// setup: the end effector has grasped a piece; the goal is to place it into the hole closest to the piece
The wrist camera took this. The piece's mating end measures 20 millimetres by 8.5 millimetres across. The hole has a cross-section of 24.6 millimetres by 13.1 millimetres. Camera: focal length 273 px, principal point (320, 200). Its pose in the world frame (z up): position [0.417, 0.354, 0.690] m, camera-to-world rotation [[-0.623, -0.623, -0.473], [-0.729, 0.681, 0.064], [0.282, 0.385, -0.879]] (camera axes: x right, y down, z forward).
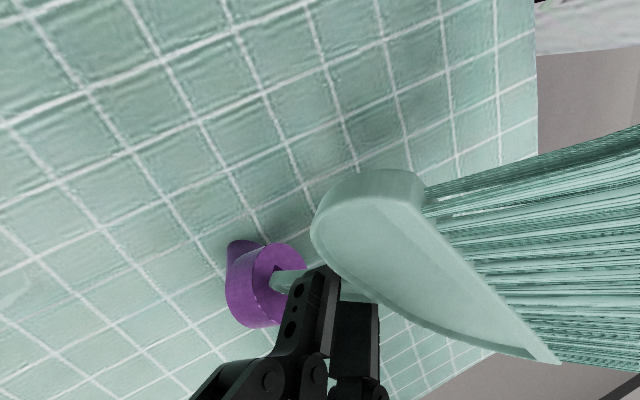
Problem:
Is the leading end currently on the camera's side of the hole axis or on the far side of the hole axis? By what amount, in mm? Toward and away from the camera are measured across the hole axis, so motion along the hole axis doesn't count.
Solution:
9.7 mm to the camera's side
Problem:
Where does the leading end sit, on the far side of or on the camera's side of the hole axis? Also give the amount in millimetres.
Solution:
9.7 mm to the camera's side
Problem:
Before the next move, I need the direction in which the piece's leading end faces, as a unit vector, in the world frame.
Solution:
[-0.09, 0.67, -0.74]
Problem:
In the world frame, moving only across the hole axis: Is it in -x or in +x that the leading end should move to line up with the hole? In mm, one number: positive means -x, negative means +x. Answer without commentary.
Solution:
7.5
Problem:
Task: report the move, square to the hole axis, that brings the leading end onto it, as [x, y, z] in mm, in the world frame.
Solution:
[-7.5, -3.5, -5.2]
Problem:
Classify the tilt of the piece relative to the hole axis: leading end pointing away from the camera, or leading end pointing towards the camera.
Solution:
Away
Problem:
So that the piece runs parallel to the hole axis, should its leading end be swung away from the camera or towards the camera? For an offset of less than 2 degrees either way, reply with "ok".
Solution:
Towards
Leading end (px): (275, 283)
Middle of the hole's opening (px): (284, 281)
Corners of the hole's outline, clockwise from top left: (275, 263), (298, 281), (294, 298), (269, 281)
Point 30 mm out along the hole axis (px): (317, 271)
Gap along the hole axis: 1.2 mm
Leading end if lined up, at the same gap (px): (285, 280)
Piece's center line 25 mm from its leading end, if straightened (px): (303, 276)
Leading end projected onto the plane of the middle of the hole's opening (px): (274, 284)
